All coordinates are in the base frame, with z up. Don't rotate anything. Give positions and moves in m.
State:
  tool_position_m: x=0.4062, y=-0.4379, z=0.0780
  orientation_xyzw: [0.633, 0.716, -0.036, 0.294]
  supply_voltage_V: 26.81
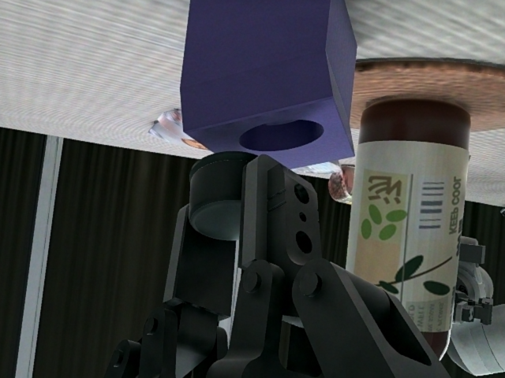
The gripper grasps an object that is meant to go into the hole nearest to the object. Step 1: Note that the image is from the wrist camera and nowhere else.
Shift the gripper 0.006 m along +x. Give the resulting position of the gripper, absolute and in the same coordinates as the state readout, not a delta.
x=0.4122, y=-0.4379, z=0.0780
